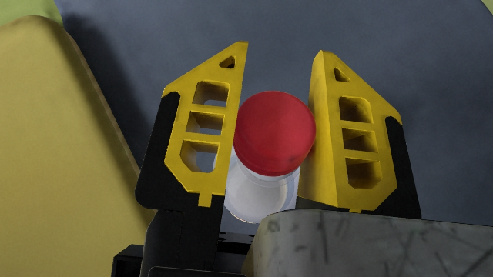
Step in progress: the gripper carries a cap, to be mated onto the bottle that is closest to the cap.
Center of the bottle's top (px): (273, 146)
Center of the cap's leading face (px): (270, 142)
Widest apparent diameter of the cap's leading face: 75 px
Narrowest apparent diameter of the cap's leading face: 65 px
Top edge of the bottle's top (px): (272, 115)
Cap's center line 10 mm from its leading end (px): (274, 130)
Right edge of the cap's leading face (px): (306, 143)
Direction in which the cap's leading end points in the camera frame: [-0.10, 0.48, 0.87]
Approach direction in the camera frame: [-0.01, 0.23, 0.97]
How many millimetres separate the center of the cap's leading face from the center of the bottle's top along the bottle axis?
Unclear from nearly end-on: probably 0 to 11 mm. A side view would help.
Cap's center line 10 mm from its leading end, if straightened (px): (272, 136)
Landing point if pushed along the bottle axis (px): (269, 145)
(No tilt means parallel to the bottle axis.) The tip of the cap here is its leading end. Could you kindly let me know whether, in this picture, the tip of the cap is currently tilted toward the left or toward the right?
The tip is tilted toward the left.
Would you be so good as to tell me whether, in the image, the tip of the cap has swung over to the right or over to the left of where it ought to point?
It has swung 5° over to the left.
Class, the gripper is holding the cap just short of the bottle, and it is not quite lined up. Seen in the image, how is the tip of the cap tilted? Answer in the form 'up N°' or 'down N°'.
down 15°
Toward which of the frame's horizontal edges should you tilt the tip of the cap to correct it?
Toward the top edge
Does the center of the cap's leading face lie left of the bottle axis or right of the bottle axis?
Left
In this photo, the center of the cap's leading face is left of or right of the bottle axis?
Left
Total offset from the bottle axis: 2 mm
